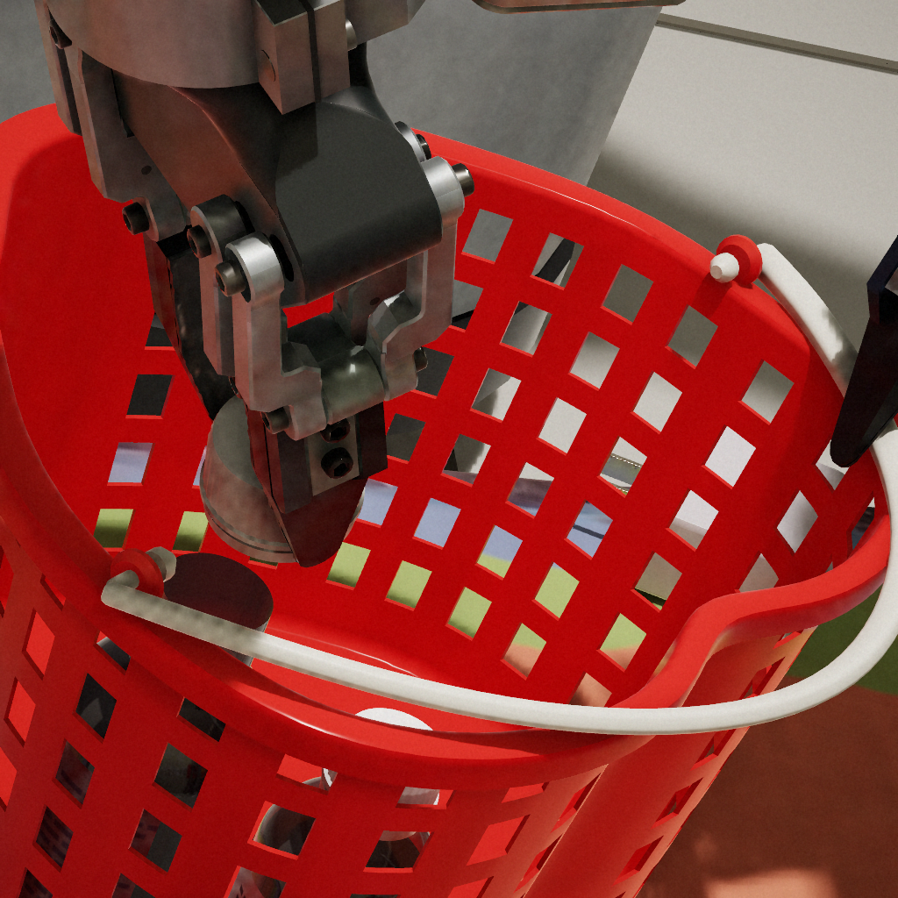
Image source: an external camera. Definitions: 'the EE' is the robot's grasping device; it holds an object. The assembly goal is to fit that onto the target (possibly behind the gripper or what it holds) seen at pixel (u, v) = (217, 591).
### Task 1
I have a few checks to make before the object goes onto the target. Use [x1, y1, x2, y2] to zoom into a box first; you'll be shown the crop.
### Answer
[90, 410, 390, 710]
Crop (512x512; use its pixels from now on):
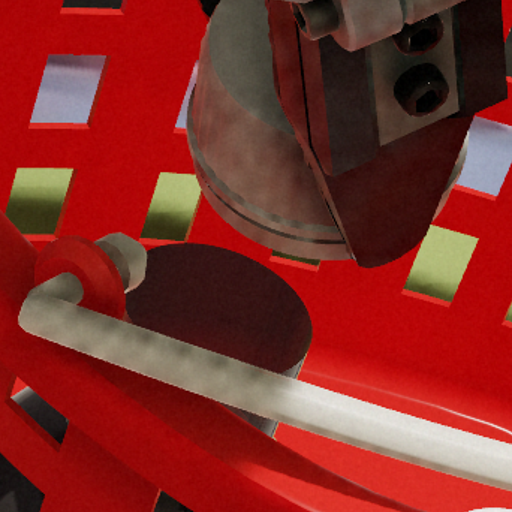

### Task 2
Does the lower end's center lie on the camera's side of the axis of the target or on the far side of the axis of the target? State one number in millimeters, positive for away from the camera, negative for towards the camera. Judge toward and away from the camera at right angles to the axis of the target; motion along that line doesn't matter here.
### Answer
+7

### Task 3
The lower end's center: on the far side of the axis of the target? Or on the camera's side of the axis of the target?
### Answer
far side

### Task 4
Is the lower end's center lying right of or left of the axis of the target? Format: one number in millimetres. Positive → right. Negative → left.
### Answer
+5

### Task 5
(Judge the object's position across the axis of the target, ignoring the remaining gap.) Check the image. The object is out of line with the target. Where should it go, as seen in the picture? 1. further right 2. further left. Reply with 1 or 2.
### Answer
2

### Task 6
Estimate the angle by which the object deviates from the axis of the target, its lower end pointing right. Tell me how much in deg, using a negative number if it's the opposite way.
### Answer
+9

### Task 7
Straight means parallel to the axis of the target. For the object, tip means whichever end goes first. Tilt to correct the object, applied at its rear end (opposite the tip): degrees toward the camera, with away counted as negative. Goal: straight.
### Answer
-13°

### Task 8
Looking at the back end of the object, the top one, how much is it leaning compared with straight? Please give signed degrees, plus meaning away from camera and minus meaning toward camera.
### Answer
-13°
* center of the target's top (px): (216, 309)
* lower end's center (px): (323, 161)
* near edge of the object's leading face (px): (291, 258)
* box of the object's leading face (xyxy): [191, 62, 455, 262]
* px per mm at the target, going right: 9.2
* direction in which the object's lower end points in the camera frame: [-0.12, 0.67, 0.74]
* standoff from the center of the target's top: 19 mm
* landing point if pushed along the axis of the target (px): (273, 289)
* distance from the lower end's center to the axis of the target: 9 mm
